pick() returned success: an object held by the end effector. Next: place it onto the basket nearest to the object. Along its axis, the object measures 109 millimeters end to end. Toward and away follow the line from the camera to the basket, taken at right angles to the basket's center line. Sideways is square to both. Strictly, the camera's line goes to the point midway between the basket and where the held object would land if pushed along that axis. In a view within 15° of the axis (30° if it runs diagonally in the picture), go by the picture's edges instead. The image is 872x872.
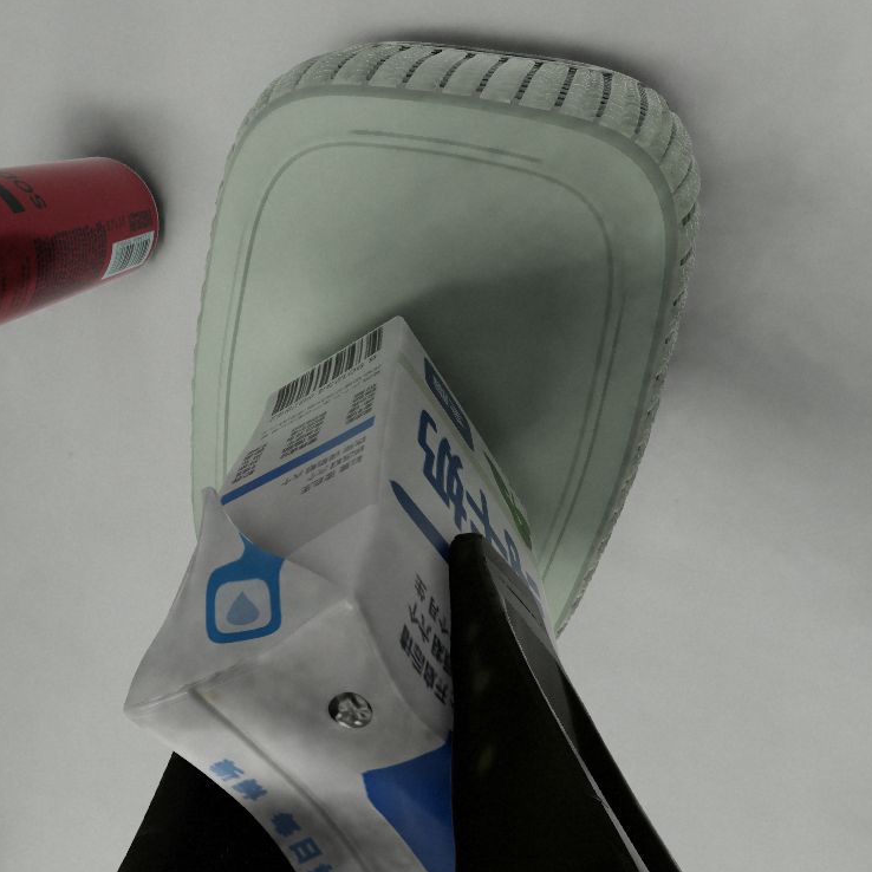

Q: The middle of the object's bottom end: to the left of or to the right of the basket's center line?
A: Right

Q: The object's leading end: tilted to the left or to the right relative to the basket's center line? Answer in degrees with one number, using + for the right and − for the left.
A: -9

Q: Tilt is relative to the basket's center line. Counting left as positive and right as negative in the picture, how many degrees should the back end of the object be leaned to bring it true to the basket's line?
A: 9°

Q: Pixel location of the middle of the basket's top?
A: x=389, y=419

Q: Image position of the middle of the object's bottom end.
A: x=396, y=445

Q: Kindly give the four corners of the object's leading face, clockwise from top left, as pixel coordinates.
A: x=268, y=390, x=400, y=312, x=526, y=501, x=393, y=561

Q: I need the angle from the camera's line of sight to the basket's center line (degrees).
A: 27°

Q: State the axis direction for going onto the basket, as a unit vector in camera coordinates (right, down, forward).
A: [0.33, -0.29, 0.90]

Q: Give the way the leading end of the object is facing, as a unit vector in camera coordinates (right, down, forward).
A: [0.17, -0.34, 0.92]

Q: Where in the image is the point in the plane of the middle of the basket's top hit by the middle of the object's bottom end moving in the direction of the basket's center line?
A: x=407, y=422

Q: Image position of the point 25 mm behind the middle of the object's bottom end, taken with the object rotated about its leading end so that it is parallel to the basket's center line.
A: x=375, y=491

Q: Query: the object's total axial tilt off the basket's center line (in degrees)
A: 9°
